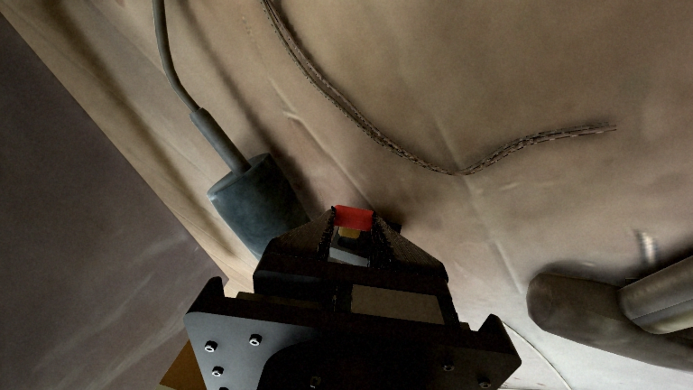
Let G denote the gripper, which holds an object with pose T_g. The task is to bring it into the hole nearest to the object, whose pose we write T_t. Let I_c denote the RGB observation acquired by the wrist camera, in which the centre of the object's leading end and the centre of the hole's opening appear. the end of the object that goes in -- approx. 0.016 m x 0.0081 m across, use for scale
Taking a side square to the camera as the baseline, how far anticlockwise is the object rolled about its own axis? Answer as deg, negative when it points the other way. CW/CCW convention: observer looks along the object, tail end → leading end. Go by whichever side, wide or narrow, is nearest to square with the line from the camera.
5

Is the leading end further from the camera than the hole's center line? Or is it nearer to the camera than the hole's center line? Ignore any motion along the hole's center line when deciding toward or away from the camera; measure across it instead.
further

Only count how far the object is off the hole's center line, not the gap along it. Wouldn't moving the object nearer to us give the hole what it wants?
Yes

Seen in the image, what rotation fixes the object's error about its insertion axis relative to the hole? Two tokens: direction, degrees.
clockwise 12

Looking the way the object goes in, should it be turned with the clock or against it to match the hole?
With it

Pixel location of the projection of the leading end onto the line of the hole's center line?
(348, 236)

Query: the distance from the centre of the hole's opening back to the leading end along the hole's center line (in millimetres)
10.6 mm

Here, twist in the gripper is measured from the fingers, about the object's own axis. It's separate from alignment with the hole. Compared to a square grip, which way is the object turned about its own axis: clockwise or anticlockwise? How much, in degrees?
clockwise, 2 degrees

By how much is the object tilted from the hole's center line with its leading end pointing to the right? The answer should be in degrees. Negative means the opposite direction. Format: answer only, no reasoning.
-6

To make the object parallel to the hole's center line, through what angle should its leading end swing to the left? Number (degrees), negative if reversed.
-6

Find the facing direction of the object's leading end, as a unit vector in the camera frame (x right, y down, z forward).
[-0.11, 0.59, 0.80]

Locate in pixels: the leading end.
(348, 234)

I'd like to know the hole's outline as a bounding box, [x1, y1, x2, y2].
[337, 236, 358, 250]

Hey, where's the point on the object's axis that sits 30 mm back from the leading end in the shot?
(353, 213)

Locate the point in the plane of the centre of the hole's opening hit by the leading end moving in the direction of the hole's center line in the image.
(348, 241)

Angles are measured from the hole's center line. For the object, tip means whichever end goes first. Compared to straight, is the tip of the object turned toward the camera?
No

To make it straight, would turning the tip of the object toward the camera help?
Yes

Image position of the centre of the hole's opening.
(347, 243)
